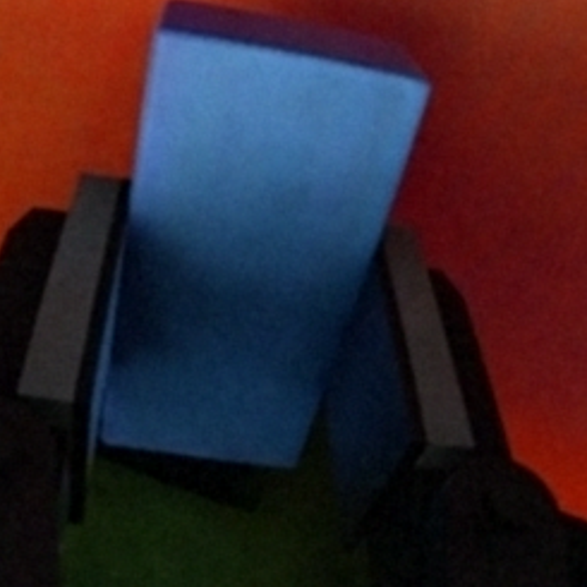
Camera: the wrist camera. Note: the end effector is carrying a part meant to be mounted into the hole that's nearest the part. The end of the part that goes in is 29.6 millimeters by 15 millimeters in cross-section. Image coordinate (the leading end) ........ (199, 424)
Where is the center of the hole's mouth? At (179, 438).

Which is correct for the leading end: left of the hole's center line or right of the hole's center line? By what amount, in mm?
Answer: Right, 2.0 mm
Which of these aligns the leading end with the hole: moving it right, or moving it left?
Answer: Left
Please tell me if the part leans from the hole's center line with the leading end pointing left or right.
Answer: Right
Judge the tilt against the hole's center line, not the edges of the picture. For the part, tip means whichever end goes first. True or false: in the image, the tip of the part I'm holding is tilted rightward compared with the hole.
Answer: True
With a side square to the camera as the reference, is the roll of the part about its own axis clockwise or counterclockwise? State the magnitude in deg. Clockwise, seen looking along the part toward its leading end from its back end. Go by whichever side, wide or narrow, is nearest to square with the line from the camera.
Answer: Counterclockwise, 7°
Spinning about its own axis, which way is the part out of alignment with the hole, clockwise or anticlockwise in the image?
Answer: It's out anticlockwise.
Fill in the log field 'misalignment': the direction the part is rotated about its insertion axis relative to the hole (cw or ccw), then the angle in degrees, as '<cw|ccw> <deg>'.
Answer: ccw 11
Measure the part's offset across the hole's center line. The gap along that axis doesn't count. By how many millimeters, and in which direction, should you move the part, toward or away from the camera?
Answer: 1.8 mm away from the camera
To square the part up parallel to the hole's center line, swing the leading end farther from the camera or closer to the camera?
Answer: Farther
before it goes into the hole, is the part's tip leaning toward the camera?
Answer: yes
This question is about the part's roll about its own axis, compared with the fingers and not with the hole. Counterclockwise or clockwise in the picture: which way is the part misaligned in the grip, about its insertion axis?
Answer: clockwise
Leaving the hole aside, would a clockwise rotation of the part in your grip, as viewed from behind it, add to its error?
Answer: Yes
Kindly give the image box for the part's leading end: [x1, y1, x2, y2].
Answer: [98, 377, 294, 473]
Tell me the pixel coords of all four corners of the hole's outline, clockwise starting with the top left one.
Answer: (108, 365), (278, 429), (256, 515), (71, 446)
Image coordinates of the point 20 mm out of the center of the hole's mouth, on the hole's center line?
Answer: (207, 374)
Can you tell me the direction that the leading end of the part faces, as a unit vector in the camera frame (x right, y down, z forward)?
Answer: [-0.20, 0.78, 0.59]
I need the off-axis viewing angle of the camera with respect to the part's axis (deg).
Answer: 45°
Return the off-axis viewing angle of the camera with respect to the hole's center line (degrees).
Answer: 30°
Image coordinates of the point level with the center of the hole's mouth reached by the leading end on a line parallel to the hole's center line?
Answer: (186, 452)
